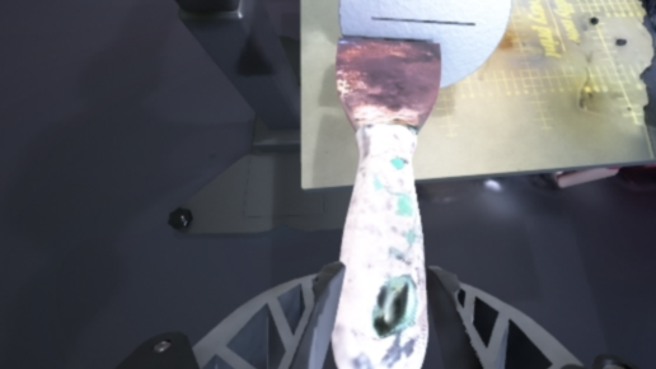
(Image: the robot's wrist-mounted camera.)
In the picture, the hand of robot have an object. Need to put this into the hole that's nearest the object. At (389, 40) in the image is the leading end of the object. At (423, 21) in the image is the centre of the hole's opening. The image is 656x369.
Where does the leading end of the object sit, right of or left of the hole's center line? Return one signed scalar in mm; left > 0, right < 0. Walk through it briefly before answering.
Leading end at (389, 40), hole at (423, 21)
Gap along the axis ≈ 7.3 mm
Pushed straight in, it lands at (389, 36)
Its miss has a component of 35.5 px left
Scale that way ≈ 1.27 px/mm
Offset = 35.5 / 1.27 = 28.0 mm
Answer: +28.0
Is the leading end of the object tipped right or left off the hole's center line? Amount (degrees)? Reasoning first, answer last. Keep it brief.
Leading end at (389, 40)
50 mm back along its center line: (388, 77)
If it were straight, that would be at (389, 76)
The difference has a component of 1.2 px left
At about 1.48 px/mm, that's 1.2 / 1.48 = 0.8 mm
Its tail end leans asin(0.8 / 50) = 1° that way, so its leading end points right
Answer: 1° right
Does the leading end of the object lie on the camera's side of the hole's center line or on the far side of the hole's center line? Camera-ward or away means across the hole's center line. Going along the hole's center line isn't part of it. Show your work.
Leading end at (389, 40), hole at (423, 21)
Gap along the axis ≈ 7.3 mm
Pushed straight in, it lands at (389, 36)
Its miss has a component of 10.4 px away from the camera
Scale that way ≈ 1.23 px/mm
Offset = 10.4 / 1.23 = 8.5 mm
Answer: far side
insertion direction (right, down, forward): [0.01, -0.74, 0.68]
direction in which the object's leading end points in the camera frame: [0.02, -0.74, 0.67]
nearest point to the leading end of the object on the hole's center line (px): (424, 25)
